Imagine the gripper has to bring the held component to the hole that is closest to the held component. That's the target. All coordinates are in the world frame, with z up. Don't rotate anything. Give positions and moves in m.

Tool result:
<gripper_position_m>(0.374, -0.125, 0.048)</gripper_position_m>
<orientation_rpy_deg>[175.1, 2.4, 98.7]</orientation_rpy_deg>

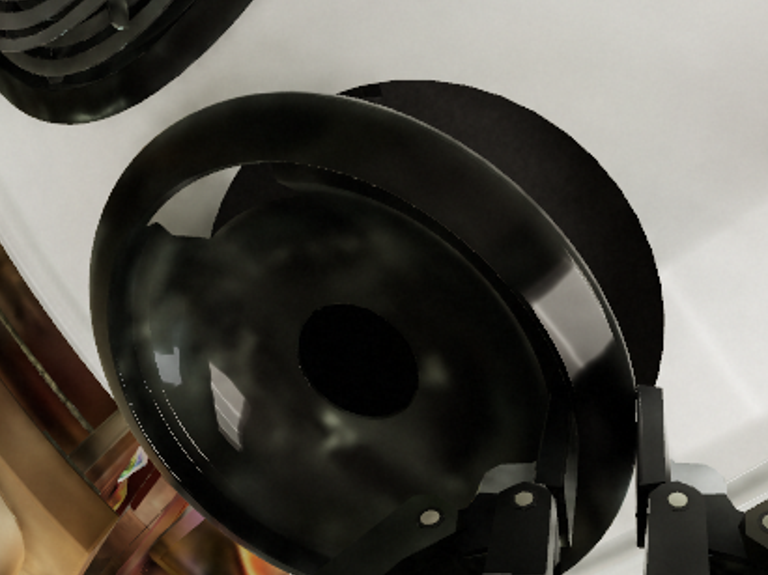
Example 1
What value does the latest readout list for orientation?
[175.1, 2.4, 98.7]
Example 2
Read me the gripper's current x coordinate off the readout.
0.374 m
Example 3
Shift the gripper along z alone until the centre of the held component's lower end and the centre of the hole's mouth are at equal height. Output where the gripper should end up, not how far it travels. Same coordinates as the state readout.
(0.374, -0.125, 0.037)
